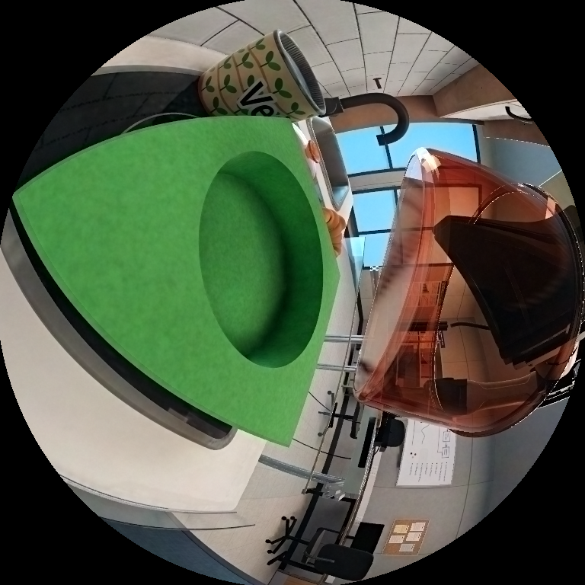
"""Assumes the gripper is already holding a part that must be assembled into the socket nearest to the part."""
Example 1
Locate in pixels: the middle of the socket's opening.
(288, 256)
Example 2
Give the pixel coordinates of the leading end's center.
(387, 273)
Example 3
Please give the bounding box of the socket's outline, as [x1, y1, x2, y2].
[200, 151, 323, 368]
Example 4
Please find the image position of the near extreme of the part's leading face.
(409, 299)
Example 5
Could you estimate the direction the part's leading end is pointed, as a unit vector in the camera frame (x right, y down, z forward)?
[-0.91, -0.27, 0.32]
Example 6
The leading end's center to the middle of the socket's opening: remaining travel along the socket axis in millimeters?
36 mm
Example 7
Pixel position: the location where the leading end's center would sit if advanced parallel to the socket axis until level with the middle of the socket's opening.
(287, 279)
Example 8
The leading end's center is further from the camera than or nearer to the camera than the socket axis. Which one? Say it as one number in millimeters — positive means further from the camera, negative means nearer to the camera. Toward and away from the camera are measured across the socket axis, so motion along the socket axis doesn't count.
-2
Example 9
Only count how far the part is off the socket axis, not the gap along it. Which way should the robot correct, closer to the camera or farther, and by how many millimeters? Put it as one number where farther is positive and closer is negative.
+2 mm
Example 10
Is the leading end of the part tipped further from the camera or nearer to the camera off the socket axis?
nearer
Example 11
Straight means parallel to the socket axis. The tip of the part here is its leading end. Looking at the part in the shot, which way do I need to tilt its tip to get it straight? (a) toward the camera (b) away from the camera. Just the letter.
b
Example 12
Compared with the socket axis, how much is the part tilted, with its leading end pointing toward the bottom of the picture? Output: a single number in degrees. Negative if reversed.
-18
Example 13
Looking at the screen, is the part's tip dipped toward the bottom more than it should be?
No
